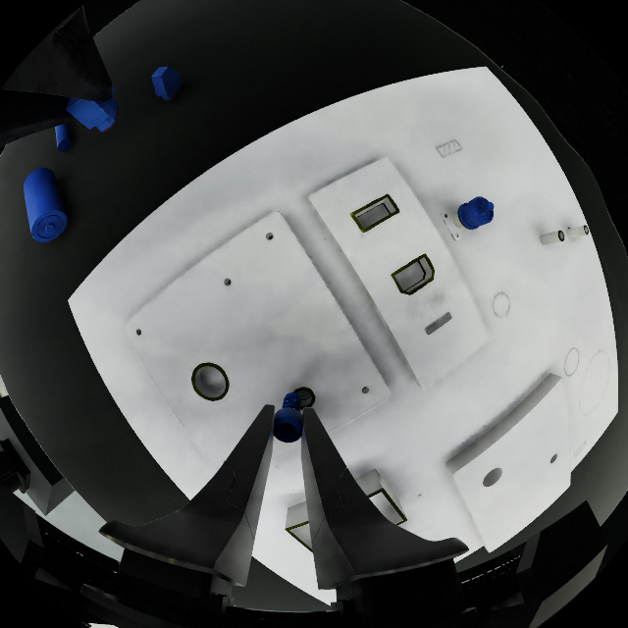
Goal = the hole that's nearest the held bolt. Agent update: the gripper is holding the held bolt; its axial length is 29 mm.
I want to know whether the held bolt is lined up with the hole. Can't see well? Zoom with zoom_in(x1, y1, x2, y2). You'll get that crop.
zoom_in(250, 350, 350, 450)
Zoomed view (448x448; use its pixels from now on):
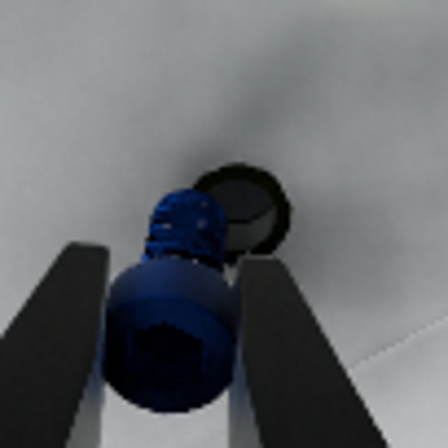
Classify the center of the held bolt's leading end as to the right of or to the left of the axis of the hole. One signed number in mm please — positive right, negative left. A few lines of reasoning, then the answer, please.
Leading end at [189, 220], hole at [236, 216]
Gap along the axis ≈ 4.5 mm
Pushed straight in, it lands at [192, 205]
Its miss has a component of 45.1 px left
Scale that way ≈ 8.9 px/mm
Offset = 45.1 / 8.9 = 5.1 mm
Answer: -5.1
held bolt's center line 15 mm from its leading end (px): [178, 286]
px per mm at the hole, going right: 8.9
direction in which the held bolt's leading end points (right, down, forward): [0.00, -0.13, 0.99]
